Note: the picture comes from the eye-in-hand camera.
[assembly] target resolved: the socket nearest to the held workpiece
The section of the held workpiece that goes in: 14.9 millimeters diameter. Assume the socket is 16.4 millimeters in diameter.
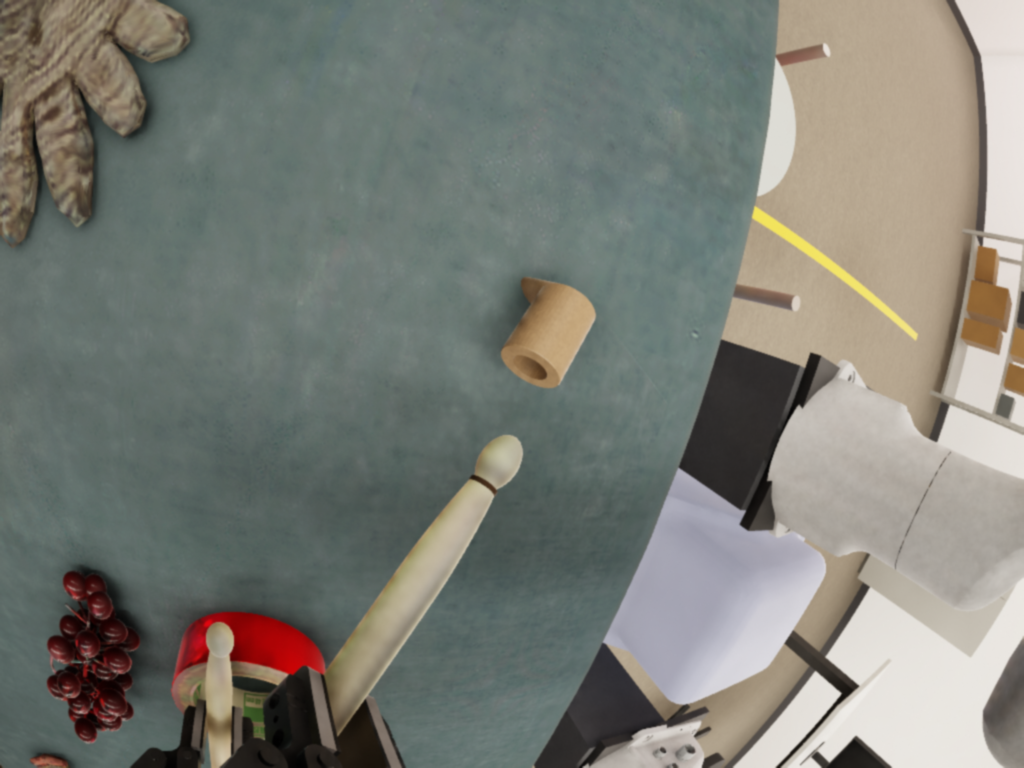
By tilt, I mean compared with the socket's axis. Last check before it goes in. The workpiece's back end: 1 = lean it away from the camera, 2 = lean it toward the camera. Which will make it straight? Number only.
1
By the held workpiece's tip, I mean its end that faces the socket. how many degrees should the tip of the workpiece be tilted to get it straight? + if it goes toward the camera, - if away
+4°
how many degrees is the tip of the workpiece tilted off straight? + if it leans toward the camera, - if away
-4°
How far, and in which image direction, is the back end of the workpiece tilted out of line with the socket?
3° to the left
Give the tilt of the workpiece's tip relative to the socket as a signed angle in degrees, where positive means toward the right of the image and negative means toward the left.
+3°
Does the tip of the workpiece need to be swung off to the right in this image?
No.
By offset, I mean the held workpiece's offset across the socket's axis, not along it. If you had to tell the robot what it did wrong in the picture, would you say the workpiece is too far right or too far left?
I'd say it's too far right.
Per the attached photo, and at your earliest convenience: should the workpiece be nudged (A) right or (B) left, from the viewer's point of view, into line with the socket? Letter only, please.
B
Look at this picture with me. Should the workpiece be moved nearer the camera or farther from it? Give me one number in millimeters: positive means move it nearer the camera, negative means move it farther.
-10 mm
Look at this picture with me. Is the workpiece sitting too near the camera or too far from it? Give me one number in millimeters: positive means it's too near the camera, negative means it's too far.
+10 mm
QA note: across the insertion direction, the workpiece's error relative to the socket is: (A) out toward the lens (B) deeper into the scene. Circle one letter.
A
